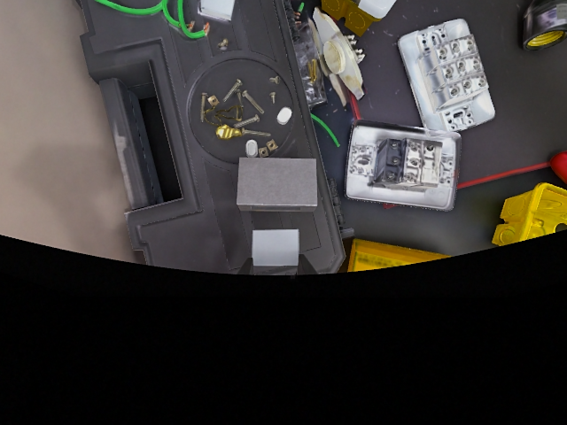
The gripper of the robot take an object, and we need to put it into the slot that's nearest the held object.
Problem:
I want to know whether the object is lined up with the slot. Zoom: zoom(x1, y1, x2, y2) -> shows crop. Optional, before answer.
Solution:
zoom(230, 180, 330, 280)
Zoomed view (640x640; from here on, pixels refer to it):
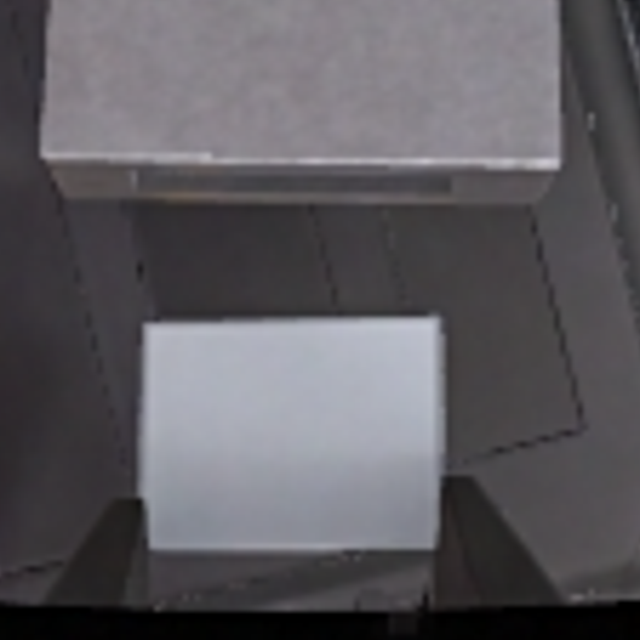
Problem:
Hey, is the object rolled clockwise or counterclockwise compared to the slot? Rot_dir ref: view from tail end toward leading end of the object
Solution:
Counterclockwise
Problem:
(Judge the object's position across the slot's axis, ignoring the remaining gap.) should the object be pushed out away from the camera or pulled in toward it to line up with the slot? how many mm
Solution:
pushed out away from the camera, 4.5 mm
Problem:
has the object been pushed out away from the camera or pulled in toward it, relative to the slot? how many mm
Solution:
pulled in toward the camera, 4.5 mm
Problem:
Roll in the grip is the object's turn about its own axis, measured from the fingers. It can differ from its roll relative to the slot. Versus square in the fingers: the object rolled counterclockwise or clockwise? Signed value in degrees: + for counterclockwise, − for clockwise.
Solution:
8
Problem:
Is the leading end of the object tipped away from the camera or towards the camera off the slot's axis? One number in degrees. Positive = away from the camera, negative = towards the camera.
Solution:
0
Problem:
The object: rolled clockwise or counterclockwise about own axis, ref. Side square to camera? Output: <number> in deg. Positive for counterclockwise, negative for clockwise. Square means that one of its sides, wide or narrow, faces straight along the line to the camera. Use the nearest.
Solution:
7
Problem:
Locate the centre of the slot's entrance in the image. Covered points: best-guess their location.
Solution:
(294, 183)
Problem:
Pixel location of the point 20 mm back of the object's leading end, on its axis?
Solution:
(291, 541)
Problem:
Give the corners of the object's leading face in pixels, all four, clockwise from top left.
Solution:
(142, 322), (440, 316), (441, 321), (148, 327)
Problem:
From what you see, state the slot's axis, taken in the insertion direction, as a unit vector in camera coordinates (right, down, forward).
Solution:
[0.01, -0.97, 0.26]
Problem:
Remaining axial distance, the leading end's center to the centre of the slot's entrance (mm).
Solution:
14.7 mm
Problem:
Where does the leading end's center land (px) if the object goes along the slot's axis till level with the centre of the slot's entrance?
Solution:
(294, 170)
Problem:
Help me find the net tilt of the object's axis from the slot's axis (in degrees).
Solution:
1 degree
